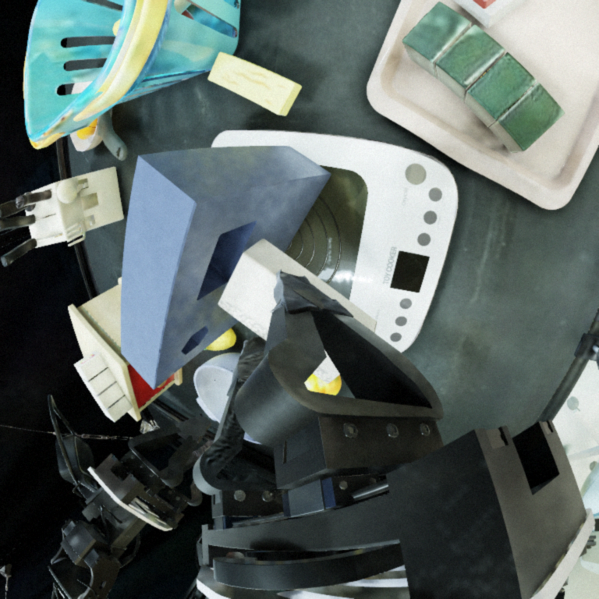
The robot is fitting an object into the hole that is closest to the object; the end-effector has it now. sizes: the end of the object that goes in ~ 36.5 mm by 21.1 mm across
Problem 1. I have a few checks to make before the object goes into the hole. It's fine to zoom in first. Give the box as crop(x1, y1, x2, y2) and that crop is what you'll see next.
crop(150, 180, 310, 340)
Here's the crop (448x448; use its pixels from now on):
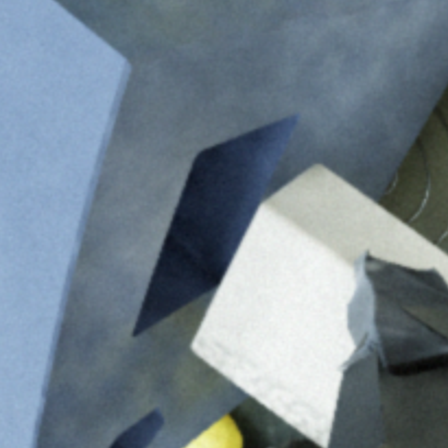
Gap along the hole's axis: 5.2 mm
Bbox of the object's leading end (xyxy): [187, 159, 318, 350]
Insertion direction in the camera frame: [-0.76, -0.64, 0.10]
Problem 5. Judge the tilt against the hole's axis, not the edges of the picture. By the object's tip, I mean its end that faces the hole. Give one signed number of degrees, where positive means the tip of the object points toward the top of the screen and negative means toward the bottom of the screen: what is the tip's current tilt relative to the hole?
-4.4
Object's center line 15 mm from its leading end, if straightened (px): (312, 309)
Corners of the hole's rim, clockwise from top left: (196, 152), (302, 111), (224, 281), (130, 339)
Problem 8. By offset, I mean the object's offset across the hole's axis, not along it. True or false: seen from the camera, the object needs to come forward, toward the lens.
True
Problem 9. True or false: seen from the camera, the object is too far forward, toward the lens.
False
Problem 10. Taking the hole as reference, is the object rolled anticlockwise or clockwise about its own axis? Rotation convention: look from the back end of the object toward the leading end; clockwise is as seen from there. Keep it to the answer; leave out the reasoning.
Clockwise
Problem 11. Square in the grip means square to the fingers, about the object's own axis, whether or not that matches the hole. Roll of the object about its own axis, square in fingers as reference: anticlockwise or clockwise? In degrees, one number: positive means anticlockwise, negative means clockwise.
+1.3
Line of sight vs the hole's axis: 68.3°
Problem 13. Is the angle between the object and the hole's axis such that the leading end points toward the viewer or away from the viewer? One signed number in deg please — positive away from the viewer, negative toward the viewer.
-6.9
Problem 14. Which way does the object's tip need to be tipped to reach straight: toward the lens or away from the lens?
Away from the lens, by 6.9°.
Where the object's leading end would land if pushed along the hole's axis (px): (230, 238)
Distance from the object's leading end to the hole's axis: 10.2 mm
